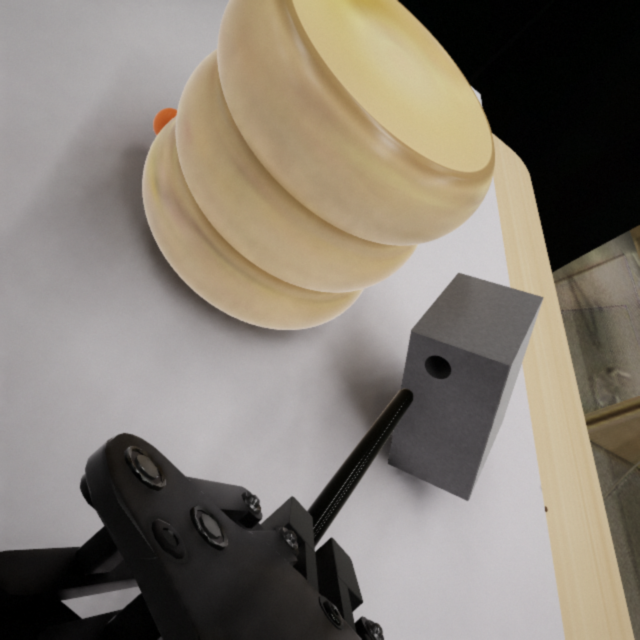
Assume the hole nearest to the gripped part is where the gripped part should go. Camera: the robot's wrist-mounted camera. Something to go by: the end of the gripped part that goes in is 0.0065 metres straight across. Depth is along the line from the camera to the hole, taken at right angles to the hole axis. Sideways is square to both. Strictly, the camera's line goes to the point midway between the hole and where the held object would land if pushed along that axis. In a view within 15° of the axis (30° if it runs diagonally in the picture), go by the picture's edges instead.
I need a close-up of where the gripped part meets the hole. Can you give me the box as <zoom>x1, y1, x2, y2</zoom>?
<zoom>370, 320, 490, 440</zoom>
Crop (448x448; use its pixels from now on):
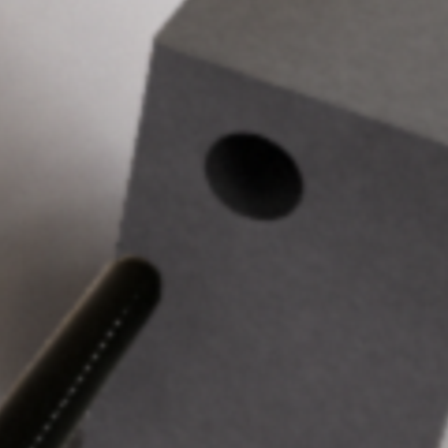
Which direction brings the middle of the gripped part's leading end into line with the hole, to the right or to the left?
right
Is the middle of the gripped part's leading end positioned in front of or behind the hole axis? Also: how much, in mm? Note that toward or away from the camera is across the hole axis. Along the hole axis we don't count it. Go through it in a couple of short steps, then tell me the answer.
Leading end at [143, 270], hole at [253, 177]
Gap along the axis ≈ 15.6 mm
Pushed straight in, it lands at [205, 181]
Its miss has a component of 29.8 px away from the viewer
Scale that way ≈ 8.16 px/mm
Offset = 29.8 / 8.16 = 3.7 mm
Answer: behind, 3.7 mm
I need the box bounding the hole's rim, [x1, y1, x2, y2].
[204, 132, 303, 220]
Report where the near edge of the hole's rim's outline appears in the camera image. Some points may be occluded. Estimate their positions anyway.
[276, 143]
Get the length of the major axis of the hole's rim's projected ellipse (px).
105 px
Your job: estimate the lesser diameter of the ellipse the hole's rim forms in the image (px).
80 px
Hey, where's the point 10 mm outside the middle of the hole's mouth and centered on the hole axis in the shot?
[215, 233]
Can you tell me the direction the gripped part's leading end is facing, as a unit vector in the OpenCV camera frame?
[0.51, -0.44, 0.74]
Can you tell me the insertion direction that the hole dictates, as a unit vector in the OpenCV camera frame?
[0.51, -0.45, 0.73]
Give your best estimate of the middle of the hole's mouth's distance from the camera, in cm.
19.2 cm
